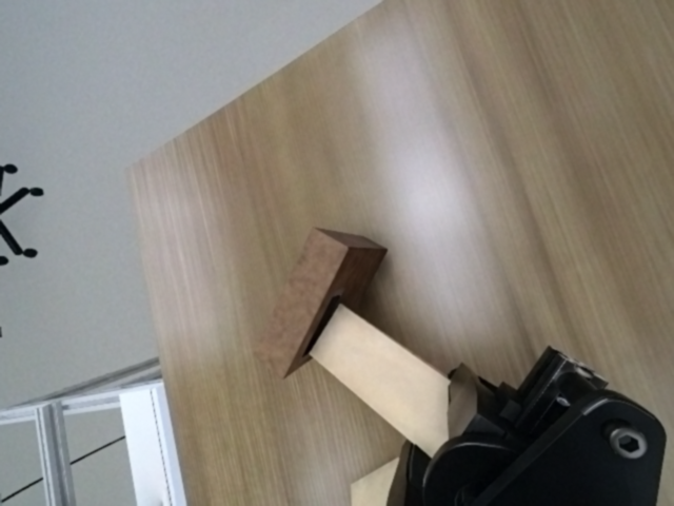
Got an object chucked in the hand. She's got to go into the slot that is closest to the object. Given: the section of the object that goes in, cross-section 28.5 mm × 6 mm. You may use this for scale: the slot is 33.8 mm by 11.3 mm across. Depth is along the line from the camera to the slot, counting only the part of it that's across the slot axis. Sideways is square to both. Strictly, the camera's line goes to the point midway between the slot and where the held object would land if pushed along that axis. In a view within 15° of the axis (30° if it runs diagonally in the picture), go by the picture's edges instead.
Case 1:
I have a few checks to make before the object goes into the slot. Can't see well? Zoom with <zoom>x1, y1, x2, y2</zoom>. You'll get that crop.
<zoom>240, 240, 490, 490</zoom>
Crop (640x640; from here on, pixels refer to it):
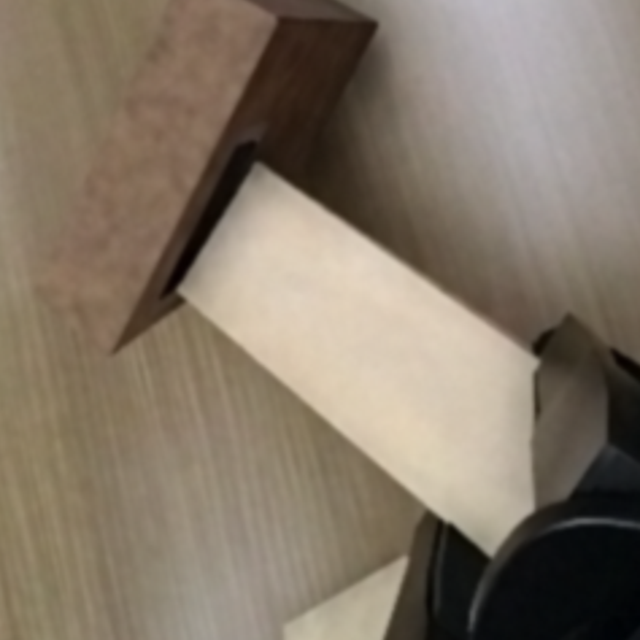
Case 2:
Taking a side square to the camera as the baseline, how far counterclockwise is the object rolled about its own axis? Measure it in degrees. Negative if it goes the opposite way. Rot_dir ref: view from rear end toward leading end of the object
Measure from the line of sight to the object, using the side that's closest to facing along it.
10
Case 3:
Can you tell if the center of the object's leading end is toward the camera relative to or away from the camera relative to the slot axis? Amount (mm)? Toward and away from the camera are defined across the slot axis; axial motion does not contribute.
Away, 4.8 mm
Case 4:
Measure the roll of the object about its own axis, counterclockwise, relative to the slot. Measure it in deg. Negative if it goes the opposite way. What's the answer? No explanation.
-16
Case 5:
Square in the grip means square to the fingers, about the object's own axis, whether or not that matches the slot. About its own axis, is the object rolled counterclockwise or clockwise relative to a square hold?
Clockwise
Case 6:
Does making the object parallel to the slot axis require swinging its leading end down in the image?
Yes
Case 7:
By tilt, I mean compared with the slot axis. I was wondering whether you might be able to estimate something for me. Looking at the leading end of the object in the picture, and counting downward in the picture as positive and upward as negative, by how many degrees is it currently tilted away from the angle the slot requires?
-2°
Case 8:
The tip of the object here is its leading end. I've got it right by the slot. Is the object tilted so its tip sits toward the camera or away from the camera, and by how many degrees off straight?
Tip away from the camera, 3°
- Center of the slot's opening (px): (209, 218)
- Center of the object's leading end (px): (217, 223)
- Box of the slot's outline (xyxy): [157, 137, 260, 302]
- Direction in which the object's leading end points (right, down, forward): [-0.79, -0.48, 0.39]
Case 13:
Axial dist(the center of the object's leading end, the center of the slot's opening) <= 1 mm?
Yes
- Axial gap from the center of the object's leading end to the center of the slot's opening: 0.6 mm
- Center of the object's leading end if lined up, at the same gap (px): (211, 220)
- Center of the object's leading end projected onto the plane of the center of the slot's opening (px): (214, 222)
